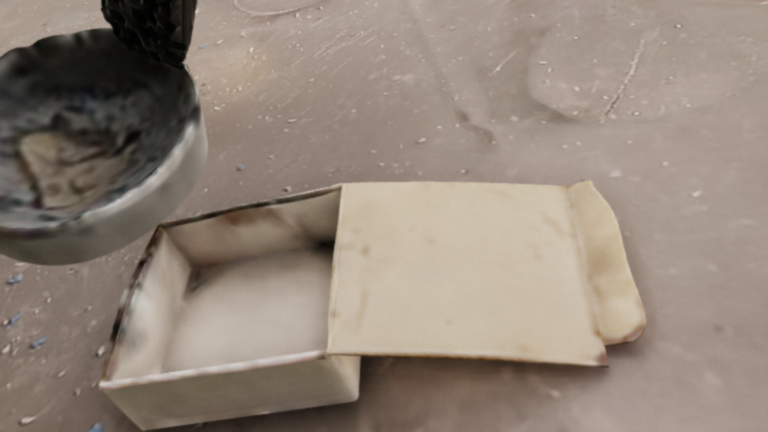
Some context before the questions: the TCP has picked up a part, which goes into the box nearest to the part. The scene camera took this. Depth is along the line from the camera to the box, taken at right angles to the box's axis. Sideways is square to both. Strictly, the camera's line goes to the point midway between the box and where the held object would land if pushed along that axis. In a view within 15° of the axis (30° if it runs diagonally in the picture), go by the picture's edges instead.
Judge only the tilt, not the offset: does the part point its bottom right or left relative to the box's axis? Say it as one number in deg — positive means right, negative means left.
-4
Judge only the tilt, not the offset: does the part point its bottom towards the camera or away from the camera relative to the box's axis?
away
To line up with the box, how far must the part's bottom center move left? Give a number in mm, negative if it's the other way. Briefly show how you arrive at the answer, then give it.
Bottom at [85, 167], box at [231, 278]
Gap along the axis ≈ 39.5 mm
Pushed straight in, it lands at [179, 293]
Its miss has a component of 51.0 px left
Scale that way ≈ 4.41 px/mm
Offset = 51.0 / 4.41 = 11.6 mm
Answer: -11.6
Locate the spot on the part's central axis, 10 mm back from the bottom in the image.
[65, 134]
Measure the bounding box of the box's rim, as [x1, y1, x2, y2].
[101, 186, 343, 386]
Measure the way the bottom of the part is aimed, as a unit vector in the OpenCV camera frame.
[0.05, 0.57, 0.82]
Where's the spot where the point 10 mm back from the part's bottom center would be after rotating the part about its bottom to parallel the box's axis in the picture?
[56, 128]
